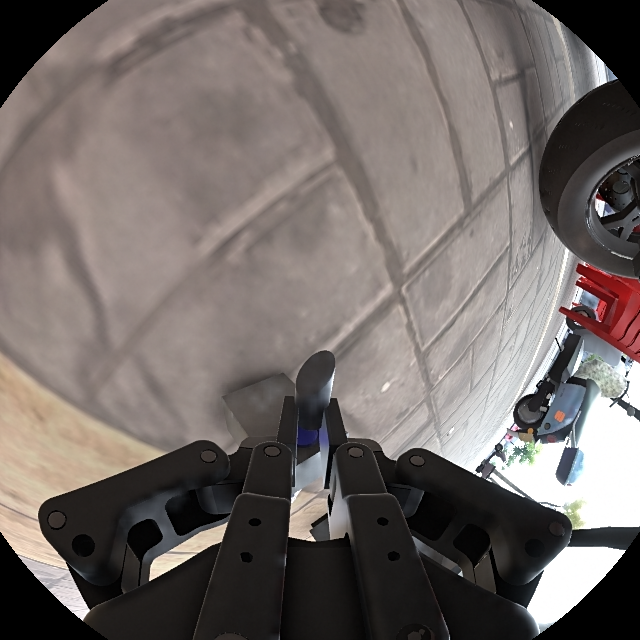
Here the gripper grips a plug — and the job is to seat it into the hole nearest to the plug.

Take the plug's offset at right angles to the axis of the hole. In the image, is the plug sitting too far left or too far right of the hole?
Right
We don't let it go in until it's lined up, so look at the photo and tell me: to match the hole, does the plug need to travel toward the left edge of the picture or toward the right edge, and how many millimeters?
Toward the left edge, 3.1 mm
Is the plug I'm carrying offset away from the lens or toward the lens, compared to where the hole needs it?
It's offset toward the lens.
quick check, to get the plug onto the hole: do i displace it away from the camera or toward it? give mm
away from the camera, 1.8 mm
